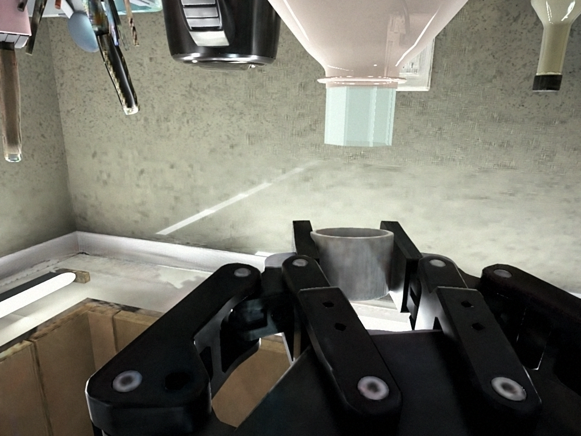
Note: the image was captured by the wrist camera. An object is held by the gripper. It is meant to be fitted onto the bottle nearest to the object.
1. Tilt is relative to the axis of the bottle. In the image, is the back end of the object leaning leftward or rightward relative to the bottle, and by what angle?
Rightward, 2.0°
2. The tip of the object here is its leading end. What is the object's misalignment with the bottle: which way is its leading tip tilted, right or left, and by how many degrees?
Left, 2.0 degrees
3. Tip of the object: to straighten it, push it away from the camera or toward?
Toward
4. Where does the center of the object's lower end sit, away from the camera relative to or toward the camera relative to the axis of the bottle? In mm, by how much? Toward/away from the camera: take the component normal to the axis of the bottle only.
Unclear from this view: somewhere between 18.0 mm toward and 0.0 mm. A closer look or another angle would help.
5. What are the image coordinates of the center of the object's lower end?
x=351, y=231
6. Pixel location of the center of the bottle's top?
x=357, y=143
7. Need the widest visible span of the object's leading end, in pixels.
83 px
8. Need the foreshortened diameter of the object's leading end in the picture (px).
11 px
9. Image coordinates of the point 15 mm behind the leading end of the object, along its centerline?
x=350, y=269
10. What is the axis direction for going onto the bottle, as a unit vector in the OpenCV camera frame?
[0.02, -0.96, -0.27]
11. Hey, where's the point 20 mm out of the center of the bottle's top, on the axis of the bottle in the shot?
x=353, y=193
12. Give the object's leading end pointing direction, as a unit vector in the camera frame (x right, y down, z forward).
[0.01, -0.99, -0.11]
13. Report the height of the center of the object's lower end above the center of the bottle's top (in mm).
33.1 mm
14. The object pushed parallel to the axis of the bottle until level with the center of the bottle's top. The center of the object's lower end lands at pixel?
x=356, y=145
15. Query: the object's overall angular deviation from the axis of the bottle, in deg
9.8 deg
